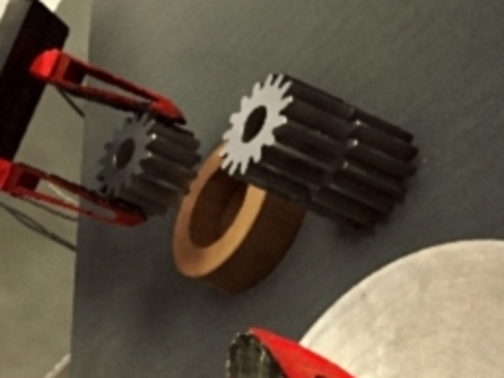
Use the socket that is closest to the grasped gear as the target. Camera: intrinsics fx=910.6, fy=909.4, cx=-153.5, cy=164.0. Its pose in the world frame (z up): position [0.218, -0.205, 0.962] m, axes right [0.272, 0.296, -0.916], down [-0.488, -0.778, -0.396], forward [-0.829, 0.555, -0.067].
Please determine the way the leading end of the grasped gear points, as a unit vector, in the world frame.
[-0.11, 0.10, -0.99]
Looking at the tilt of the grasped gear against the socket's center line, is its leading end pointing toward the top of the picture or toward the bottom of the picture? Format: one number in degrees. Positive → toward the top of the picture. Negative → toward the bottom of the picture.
0
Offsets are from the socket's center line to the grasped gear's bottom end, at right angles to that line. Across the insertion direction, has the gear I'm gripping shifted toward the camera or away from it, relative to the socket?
It has shifted away from the camera.
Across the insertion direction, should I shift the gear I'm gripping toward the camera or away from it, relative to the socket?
I should shift it toward the camera.
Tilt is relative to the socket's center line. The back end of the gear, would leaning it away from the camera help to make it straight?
Yes
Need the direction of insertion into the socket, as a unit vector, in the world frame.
[0.00, 0.00, -1.00]
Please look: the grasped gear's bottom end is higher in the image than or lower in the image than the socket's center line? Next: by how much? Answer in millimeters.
3 mm higher
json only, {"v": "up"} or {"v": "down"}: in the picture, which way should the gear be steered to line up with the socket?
{"v": "down"}
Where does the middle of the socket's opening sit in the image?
(217, 203)
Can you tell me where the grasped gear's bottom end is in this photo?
(170, 174)
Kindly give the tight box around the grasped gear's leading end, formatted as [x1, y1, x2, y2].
[141, 131, 202, 217]
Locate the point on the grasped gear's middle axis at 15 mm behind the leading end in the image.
(143, 162)
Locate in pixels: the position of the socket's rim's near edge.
(239, 213)
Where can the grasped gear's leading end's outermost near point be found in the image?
(194, 184)
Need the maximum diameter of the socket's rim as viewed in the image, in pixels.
99
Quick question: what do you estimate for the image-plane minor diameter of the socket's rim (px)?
44
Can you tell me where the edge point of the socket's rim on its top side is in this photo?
(240, 158)
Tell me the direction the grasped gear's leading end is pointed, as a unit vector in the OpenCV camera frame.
[0.91, 0.37, 0.21]
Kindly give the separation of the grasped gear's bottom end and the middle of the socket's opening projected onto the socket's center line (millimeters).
24
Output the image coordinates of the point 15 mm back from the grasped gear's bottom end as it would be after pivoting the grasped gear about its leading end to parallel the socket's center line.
(141, 161)
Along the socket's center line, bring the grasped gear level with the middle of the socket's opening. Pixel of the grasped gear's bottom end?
(218, 195)
